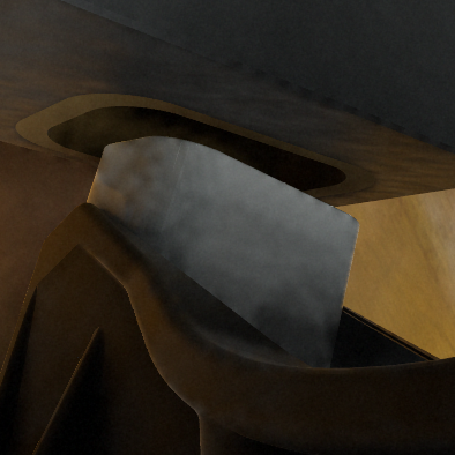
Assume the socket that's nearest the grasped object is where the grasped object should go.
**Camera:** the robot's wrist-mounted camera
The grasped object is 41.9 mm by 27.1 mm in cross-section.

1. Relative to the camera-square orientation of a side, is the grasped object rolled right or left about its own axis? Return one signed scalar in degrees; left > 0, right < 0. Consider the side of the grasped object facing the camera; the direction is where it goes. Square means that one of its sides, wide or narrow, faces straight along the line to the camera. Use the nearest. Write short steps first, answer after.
Across its leading end, its midline runs from [127, 139] to [324, 230]
Square to the camera, that would run from [110, 155] to [358, 221]
So it's rolled about 34° right
=> -34

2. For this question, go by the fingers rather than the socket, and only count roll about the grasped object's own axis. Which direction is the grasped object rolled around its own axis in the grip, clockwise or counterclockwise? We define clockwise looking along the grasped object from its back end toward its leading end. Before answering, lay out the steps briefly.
Across its leading end, its midline runs from [127, 139] to [324, 230]
Square in the fingers, that would run from [124, 140] to [328, 230]
So it's rolled about 3° clockwise
=> Clockwise

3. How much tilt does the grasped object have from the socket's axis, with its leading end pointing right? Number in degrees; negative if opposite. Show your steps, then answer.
Leading end at [234, 188]
10 mm back along its center line: [218, 247]
If it were straight, that would be at [227, 249]
The difference has a component of 9.0 px left
At about 6.28 px/mm, that's 9.0 / 6.28 = 1.4 mm
Its back end leans asin(1.4 / 10) = 8° that way, so its leading end points right
=> 8

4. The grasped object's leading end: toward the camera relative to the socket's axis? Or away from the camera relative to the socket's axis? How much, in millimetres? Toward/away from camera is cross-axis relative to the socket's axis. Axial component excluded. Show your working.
Leading end at [234, 188], socket at [199, 158]
Gap along the axis ≈ 3.7 mm
Pushed straight in, it lands at [236, 166]
Its miss has a component of 3.9 px away from the camera
Scale that way ≈ 1.61 px/mm
Offset = 3.9 / 1.61 = 2.4 mm
=> Away, 2.4 mm

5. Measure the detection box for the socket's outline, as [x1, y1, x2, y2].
[47, 106, 345, 195]

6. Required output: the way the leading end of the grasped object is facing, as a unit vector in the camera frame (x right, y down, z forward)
[0.25, -0.91, 0.33]
